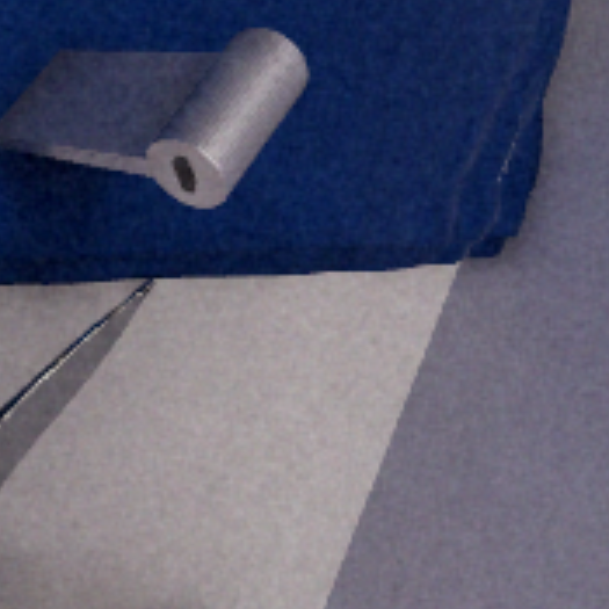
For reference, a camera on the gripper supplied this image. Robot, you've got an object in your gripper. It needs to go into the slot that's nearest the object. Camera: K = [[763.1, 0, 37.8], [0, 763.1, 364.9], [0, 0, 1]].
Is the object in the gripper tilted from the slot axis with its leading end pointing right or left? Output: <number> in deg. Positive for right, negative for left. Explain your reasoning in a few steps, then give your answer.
Leading end at (152, 280)
30 mm back along its center line: (40, 402)
If it were straight, that would be at (56, 414)
The difference has a component of 19.9 px left
At about 5.98 px/mm, that's 19.9 / 5.98 = 3.3 mm
Its back end leans asin(3.3 / 30) = 6° that way, so its leading end points right
So: 6
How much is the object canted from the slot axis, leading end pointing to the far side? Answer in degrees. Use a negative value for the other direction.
-2
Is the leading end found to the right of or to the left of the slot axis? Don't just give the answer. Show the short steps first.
Leading end at (152, 280), slot at (185, 175)
Gap along the axis ≈ 23.7 mm
Pushed straight in, it lands at (221, 186)
Its miss has a component of 35.5 px right
Scale that way ≈ 5.31 px/mm
Offset = 35.5 / 5.31 = 6.7 mm
So: Right
